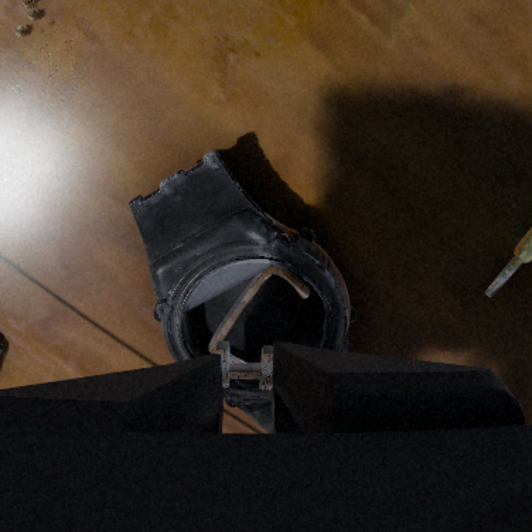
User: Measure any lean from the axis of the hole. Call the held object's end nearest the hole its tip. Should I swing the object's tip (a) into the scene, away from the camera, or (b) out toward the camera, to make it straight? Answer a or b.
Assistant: a
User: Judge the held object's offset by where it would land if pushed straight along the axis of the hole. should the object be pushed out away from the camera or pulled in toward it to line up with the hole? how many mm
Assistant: pulled in toward the camera, 6.8 mm
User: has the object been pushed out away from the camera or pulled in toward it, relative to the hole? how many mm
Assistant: pushed out away from the camera, 6.8 mm
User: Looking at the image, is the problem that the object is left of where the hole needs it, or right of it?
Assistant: It's left of it.
